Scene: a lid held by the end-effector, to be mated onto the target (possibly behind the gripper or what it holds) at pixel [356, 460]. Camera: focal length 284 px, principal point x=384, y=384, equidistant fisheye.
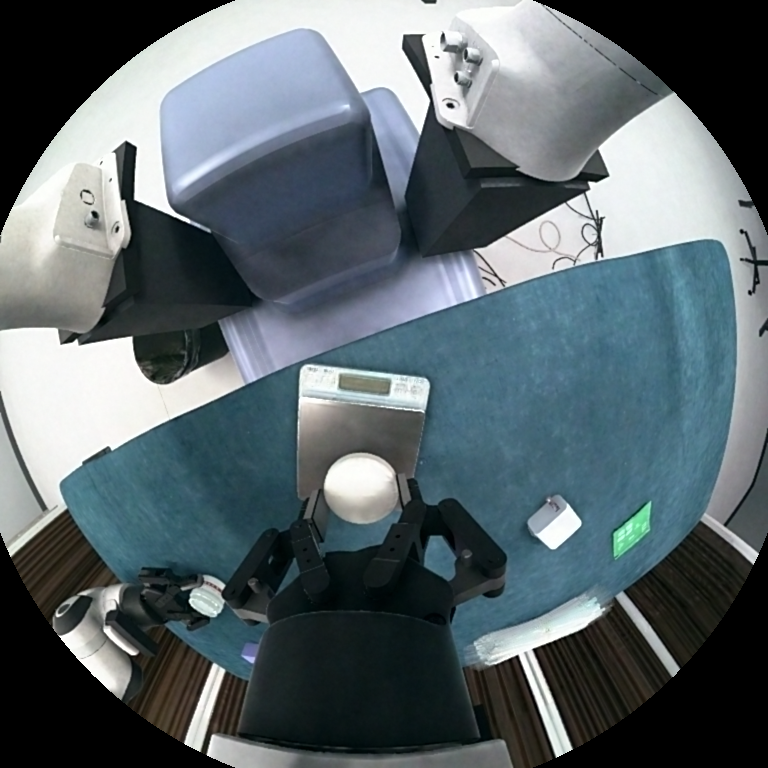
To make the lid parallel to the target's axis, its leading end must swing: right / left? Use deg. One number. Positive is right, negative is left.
-2

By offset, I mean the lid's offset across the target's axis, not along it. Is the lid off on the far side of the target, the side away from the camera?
Yes

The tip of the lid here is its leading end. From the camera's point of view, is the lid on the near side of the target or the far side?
The far side.

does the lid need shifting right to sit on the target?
no

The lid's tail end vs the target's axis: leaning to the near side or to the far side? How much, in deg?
near side, 9°

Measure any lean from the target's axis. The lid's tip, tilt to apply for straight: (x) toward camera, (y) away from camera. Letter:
x
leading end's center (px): x=361, y=486
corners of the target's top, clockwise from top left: x=298, y=395, x=426, y=410, x=406, y=511, x=297, y=499
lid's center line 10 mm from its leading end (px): x=360, y=492
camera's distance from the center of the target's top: 24.0 cm
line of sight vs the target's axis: 29°
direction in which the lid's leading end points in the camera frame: [-0.01, -0.08, 1.00]
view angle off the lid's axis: 25°
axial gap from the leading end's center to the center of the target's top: 29.0 mm
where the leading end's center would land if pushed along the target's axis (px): x=363, y=467
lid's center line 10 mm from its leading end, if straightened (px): x=361, y=494
